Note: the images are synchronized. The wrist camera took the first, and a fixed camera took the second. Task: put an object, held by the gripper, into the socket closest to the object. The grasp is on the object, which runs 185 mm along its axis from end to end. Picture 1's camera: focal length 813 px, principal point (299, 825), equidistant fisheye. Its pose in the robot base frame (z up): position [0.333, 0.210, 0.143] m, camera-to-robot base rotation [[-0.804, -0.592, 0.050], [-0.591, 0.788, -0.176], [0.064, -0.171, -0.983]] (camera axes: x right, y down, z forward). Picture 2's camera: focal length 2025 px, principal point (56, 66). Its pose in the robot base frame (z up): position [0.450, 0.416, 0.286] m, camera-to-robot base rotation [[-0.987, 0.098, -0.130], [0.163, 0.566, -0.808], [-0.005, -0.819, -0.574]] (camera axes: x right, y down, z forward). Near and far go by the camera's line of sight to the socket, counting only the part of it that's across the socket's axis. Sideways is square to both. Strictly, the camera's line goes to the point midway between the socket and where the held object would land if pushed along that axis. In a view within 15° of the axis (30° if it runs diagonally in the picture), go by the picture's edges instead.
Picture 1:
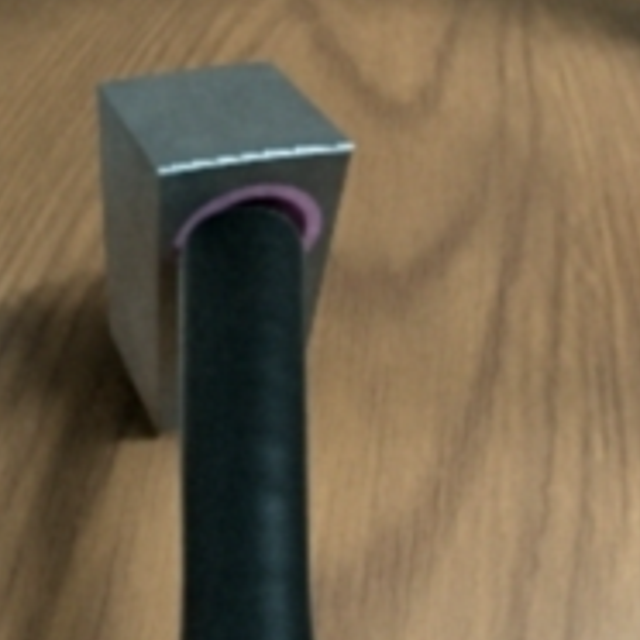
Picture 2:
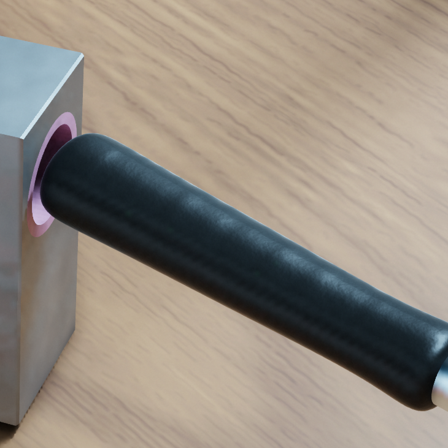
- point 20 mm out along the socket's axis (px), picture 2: (153, 197)
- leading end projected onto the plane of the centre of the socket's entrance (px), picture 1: (235, 223)
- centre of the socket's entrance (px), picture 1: (248, 238)
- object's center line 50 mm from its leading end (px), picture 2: (280, 284)
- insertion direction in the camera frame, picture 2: [-0.94, -0.20, 0.29]

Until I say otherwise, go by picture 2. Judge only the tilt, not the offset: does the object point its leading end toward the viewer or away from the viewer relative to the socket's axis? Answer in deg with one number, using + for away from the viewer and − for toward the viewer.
18
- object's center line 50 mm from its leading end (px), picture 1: (242, 471)
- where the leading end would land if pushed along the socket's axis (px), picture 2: (48, 164)
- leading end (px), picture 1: (243, 234)
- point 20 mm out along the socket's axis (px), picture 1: (296, 310)
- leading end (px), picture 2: (65, 168)

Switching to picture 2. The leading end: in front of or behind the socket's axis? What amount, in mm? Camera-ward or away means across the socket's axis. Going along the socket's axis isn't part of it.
in front, 4.4 mm
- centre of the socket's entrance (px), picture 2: (52, 174)
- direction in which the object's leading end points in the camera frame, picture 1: [-0.03, -0.98, 0.18]

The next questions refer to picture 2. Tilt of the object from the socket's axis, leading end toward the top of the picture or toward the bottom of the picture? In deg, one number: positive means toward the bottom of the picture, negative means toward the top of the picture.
-13

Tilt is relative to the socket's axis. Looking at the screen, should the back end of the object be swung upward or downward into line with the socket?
upward
